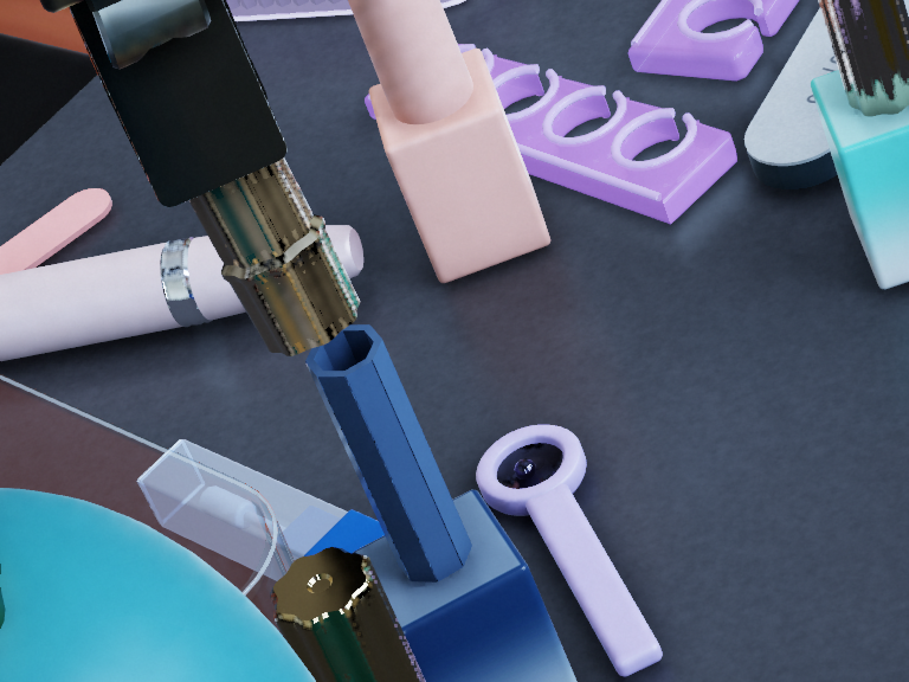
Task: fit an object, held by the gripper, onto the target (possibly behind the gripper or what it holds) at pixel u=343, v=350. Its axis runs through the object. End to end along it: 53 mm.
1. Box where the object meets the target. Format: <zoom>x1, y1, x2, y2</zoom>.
<zoom>150, 120, 470, 440</zoom>
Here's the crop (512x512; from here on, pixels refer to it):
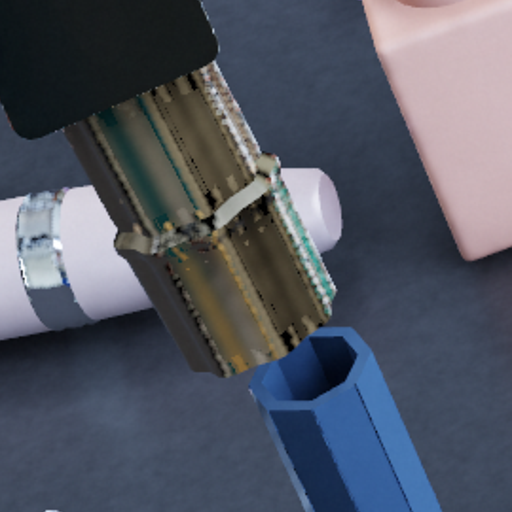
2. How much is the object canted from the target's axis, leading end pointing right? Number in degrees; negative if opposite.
+3
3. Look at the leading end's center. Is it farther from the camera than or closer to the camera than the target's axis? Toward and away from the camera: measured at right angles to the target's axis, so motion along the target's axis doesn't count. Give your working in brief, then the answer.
Leading end at (263, 328), target at (309, 368)
Gap along the axis ≈ 9.7 mm
Pushed straight on, it lands at (294, 398)
Its miss has a component of 20.5 px closer to the camera
Scale that way ≈ 5.83 px/mm
Offset = 20.5 / 5.83 = 3.5 mm
So: closer
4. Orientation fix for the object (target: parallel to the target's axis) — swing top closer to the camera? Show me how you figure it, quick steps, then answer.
Leading end at (263, 328)
20 mm back along its center line: (177, 168)
If it were straight, that would be at (196, 181)
The difference has a component of 24.2 px farther from the camera
At about 5.67 px/mm, that's 24.2 / 5.67 = 4.3 mm
Its top leans asin(4.3 / 20) = 12° that way, so its leading end points closer to the camera
So: yes
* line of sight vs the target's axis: 53°
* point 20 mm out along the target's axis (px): (245, 225)
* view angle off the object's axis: 66°
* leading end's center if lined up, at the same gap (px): (278, 299)
